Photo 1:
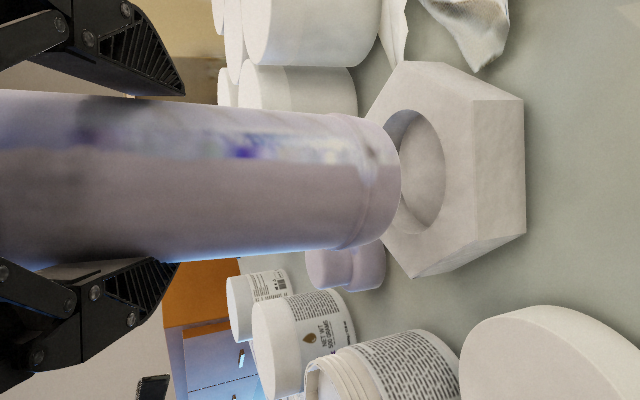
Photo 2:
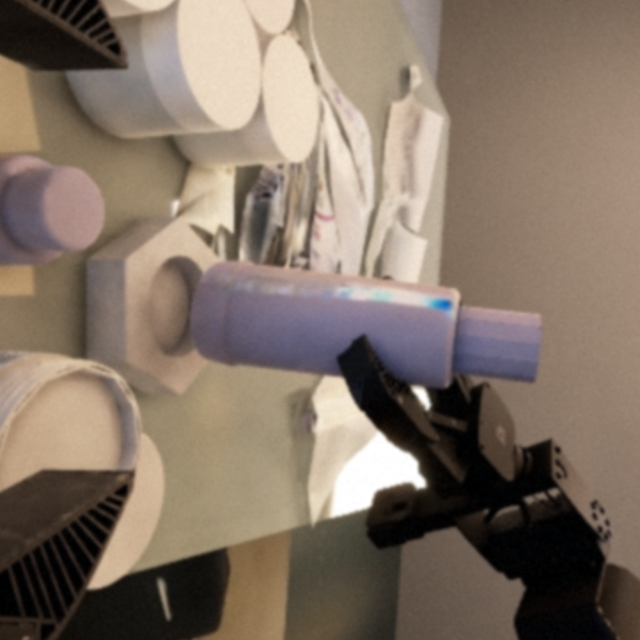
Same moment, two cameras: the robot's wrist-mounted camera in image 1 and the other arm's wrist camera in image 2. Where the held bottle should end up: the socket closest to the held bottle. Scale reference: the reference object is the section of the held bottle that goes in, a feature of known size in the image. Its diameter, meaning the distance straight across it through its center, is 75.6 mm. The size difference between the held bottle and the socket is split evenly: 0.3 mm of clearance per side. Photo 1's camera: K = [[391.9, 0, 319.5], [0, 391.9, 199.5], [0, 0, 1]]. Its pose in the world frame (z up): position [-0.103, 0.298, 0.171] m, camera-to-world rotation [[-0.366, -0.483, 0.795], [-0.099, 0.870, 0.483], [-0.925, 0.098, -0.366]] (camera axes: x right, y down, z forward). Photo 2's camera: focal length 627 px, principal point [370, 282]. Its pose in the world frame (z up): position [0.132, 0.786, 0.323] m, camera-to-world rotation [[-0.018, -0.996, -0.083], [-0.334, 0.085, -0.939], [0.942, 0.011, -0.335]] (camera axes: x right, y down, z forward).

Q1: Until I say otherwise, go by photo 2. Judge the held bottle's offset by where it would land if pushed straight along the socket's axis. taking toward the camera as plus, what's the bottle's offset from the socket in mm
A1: +2.8 mm

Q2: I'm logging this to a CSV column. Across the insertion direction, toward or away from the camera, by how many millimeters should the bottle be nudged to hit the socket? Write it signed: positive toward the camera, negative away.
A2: -2.8

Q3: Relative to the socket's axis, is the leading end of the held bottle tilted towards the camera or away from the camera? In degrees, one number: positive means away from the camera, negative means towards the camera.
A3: -9

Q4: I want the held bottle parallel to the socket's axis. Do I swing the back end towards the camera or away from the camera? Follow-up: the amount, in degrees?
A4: 9° towards

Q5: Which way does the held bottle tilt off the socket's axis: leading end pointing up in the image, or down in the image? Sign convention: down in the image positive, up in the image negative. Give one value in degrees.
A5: -5

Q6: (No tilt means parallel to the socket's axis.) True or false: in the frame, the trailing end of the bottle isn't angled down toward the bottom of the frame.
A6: False
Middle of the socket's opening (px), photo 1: [404, 172]
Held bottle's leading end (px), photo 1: [363, 182]
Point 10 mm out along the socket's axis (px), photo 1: [390, 173]
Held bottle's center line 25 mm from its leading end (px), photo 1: [327, 182]
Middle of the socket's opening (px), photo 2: [180, 306]
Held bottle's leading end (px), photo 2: [211, 310]
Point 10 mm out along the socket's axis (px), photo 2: [191, 306]
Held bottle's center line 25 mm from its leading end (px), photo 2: [243, 314]
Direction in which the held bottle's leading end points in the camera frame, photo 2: [-0.98, -0.10, 0.19]
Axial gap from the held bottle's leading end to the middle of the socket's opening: 28.8 mm
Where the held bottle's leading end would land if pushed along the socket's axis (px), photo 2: [178, 309]
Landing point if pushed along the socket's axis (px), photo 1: [405, 178]

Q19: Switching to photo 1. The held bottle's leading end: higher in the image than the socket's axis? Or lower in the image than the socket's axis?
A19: Lower

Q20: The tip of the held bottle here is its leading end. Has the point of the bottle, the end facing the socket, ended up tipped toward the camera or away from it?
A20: Away from it

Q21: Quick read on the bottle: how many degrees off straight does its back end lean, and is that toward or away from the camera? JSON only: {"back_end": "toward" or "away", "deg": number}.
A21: {"back_end": "toward", "deg": 9}
